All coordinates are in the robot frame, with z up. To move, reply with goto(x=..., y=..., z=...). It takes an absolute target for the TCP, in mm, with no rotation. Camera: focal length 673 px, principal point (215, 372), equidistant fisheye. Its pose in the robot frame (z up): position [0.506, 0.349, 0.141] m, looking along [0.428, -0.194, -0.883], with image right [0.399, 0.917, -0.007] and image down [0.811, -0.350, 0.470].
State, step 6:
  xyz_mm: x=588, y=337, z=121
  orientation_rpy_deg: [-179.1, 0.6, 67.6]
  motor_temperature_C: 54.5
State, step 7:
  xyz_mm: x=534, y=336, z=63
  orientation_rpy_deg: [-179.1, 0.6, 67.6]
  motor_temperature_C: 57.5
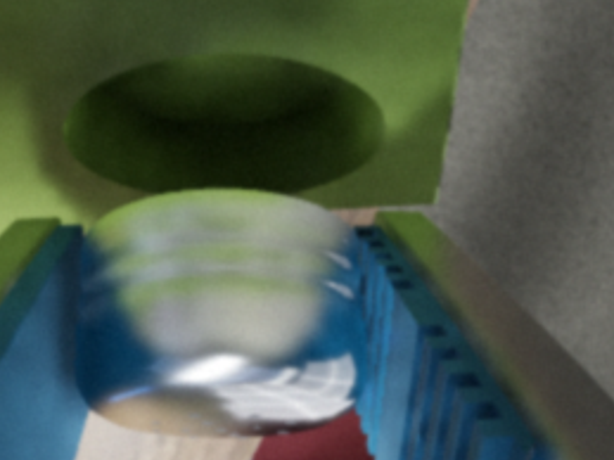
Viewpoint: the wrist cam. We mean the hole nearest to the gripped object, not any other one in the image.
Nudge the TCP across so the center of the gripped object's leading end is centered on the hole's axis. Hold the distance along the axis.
goto(x=531, y=338, z=68)
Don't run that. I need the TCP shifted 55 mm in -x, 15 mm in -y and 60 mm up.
goto(x=479, y=321, z=123)
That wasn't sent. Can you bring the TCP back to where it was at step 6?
goto(x=588, y=337, z=121)
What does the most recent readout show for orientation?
[-179.1, 0.6, 67.6]
